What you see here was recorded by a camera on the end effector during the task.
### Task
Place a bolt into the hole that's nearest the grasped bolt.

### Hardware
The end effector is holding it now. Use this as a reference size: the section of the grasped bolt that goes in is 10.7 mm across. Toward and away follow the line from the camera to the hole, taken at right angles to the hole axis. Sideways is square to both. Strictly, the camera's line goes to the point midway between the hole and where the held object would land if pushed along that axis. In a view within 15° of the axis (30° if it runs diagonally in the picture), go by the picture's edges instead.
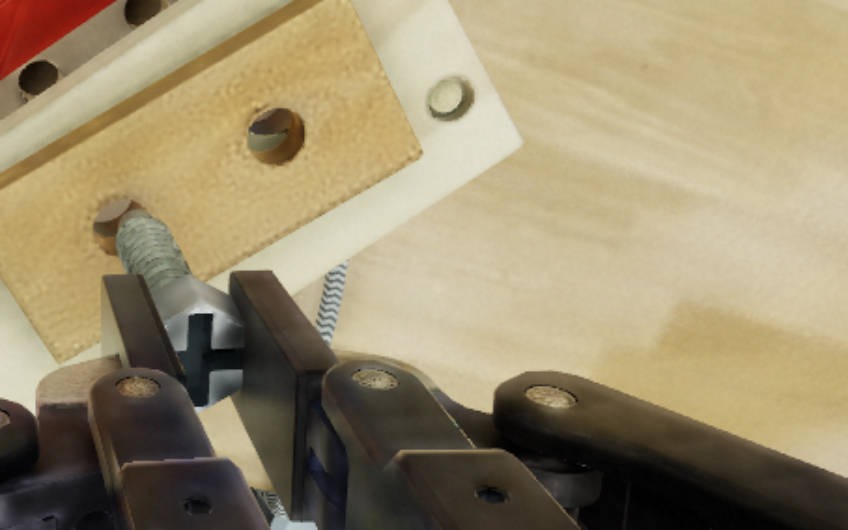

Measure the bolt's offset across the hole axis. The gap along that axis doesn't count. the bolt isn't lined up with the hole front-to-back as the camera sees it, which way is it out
forward, toward the camera

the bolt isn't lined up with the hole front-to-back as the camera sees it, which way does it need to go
back, away from the camera

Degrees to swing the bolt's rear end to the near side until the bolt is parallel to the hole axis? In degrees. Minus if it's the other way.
0

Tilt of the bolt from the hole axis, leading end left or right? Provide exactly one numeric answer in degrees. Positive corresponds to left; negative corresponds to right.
-2

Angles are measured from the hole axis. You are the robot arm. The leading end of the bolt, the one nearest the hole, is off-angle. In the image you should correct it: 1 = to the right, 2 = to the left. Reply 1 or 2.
2

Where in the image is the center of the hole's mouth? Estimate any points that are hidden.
x=122, y=228

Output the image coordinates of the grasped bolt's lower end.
x=136, y=224

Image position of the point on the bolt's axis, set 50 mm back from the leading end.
x=196, y=356

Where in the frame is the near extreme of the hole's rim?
x=109, y=204

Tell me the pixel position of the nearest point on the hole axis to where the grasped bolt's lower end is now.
x=128, y=238

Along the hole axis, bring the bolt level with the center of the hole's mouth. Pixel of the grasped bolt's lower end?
x=130, y=214

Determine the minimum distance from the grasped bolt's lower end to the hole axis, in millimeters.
3.3 mm
